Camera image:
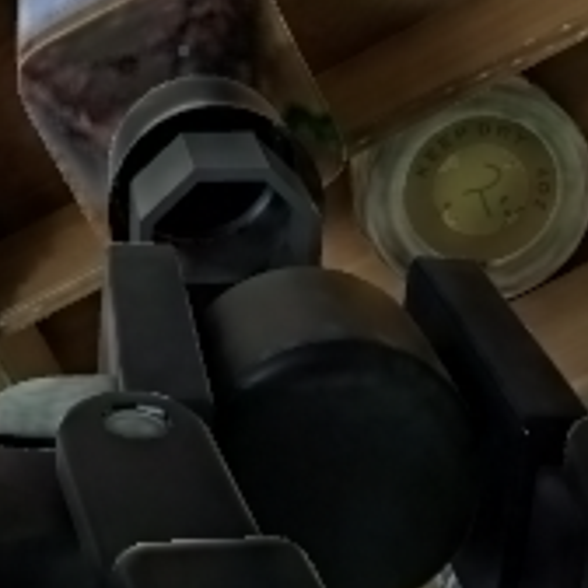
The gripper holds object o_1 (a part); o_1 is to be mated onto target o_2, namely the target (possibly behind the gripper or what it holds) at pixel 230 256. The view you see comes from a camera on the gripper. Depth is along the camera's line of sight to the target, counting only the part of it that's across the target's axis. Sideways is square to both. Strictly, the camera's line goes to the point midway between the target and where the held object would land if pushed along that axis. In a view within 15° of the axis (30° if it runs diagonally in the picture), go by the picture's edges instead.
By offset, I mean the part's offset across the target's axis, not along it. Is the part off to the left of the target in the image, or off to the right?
It's off to the right.
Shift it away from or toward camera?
Toward
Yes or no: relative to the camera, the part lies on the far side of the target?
Yes
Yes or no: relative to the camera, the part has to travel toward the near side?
Yes
